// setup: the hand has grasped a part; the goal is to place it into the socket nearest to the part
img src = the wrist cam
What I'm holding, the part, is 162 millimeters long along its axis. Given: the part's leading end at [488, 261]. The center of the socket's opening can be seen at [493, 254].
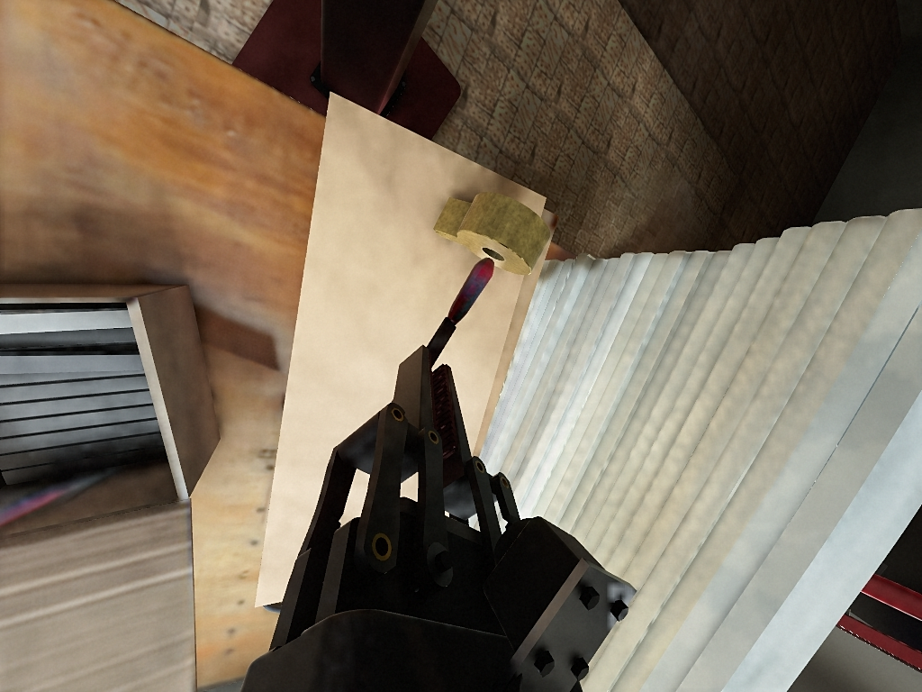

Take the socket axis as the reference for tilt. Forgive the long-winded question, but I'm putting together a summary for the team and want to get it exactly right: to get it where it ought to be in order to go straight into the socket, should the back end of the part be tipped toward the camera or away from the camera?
Away

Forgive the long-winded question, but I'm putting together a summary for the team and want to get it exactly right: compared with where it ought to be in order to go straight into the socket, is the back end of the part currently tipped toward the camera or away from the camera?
Toward

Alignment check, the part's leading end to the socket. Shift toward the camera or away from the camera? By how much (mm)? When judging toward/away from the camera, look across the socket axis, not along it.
Can't tell exactly from this view: probably between 2.0 mm toward and 11.0 mm away. I'd look again from closer, or from another side.

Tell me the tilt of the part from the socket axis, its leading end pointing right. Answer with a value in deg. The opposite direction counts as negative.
3.5

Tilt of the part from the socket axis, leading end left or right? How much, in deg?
Right, 3.5°
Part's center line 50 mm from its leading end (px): [458, 310]
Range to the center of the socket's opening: 24.7 cm
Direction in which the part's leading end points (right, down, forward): [0.48, -0.81, 0.34]
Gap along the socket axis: 6.8 mm
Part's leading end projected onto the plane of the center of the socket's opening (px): [492, 254]
